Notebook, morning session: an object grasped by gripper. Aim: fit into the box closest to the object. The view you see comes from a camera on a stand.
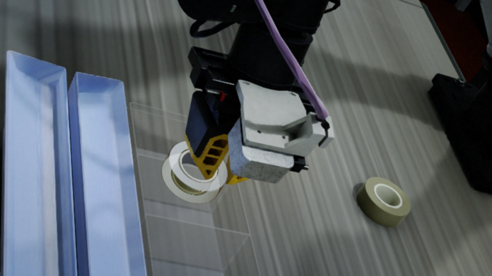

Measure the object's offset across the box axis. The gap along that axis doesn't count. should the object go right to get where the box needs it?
yes
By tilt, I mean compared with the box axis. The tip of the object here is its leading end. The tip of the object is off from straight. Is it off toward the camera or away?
away
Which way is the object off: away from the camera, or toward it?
away
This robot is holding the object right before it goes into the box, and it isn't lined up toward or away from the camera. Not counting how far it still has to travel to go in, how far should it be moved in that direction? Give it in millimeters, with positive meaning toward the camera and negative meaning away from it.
+8 mm
